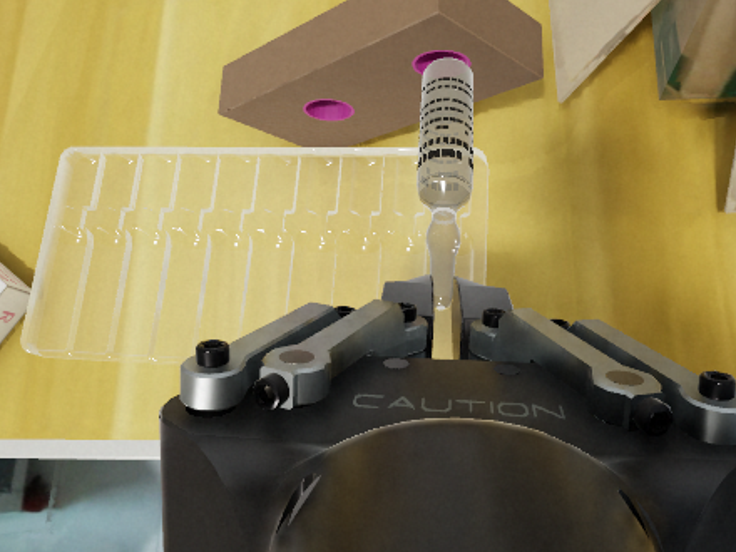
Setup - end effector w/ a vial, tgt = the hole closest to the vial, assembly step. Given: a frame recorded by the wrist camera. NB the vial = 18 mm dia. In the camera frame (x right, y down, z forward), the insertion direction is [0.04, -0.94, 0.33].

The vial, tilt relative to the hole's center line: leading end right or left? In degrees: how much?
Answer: 1 deg right

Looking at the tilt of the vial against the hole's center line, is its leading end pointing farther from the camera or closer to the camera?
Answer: Farther

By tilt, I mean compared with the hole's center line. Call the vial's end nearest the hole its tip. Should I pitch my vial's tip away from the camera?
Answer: No.

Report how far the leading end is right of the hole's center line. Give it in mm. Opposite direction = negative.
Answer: 2

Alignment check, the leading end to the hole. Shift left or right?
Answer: Left

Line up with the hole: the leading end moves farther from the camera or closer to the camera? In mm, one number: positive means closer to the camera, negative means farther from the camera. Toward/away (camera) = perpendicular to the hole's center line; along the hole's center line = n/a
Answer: -2
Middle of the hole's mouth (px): (441, 64)
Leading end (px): (447, 74)
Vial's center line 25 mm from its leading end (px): (446, 127)
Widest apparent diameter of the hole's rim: 53 px
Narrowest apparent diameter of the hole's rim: 25 px
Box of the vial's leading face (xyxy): [422, 56, 472, 91]
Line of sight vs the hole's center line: 62 deg
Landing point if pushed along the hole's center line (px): (447, 62)
